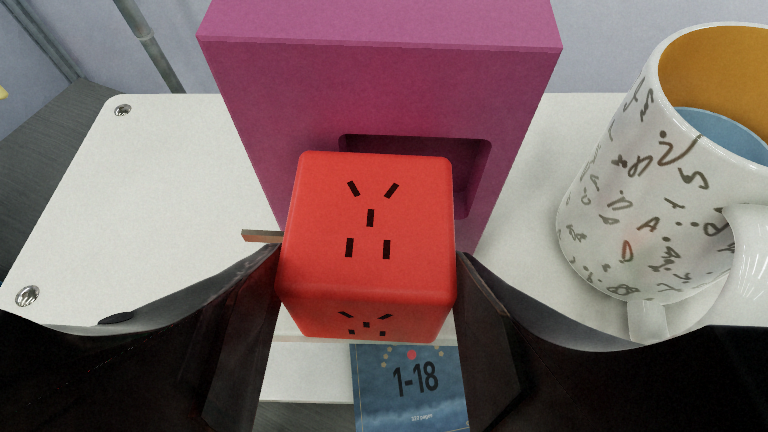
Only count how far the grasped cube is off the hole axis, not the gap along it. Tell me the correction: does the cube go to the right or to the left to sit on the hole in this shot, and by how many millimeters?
To the right, 15.7 millimeters

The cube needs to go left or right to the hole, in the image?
Right

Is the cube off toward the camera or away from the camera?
away from the camera
